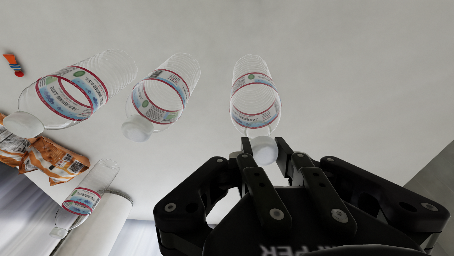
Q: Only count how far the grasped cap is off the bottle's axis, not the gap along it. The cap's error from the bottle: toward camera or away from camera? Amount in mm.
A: Away from camera, 5.9 mm.
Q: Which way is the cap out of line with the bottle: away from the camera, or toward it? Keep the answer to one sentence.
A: It is out of line away from the camera.
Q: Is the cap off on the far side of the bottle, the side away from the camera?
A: Yes
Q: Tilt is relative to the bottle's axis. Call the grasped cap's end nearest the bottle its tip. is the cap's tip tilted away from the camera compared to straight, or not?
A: yes
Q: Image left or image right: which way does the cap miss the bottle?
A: Image right
